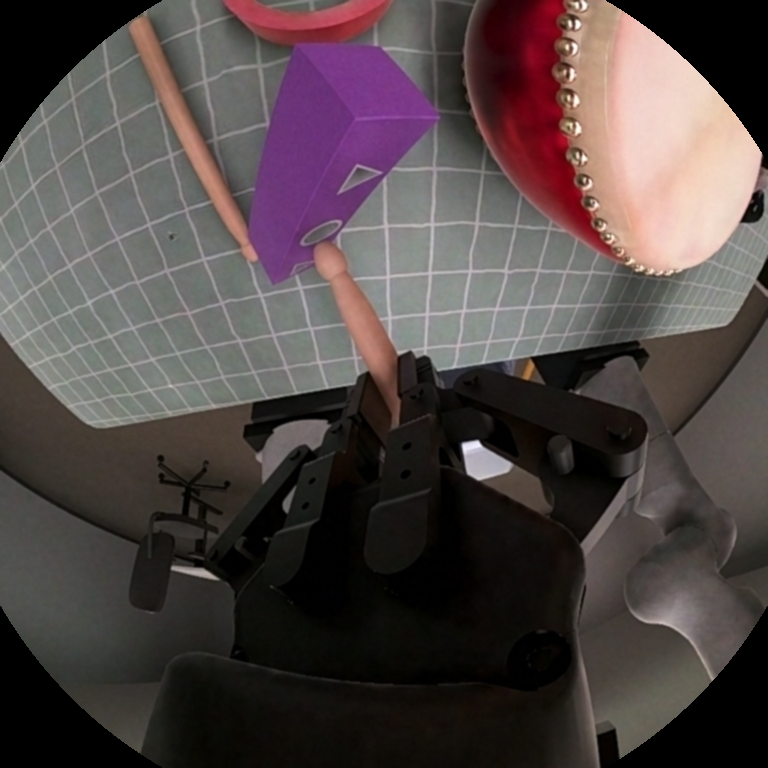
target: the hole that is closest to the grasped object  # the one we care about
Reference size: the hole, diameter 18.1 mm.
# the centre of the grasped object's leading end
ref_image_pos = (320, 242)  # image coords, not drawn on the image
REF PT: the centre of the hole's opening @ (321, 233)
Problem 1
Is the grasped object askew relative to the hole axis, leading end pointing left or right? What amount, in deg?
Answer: 1° right
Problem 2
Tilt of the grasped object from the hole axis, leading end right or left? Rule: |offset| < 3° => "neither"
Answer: neither
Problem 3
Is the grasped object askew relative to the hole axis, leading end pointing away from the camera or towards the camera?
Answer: Away
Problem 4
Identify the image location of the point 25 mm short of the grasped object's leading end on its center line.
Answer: (344, 287)
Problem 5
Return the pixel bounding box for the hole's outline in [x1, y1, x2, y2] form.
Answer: [304, 222, 338, 243]
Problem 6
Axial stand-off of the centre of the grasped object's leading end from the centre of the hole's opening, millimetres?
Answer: 4.3 mm
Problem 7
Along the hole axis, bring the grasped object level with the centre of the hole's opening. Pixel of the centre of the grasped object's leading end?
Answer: (316, 235)
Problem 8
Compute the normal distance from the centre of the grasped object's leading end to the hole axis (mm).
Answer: 2.6
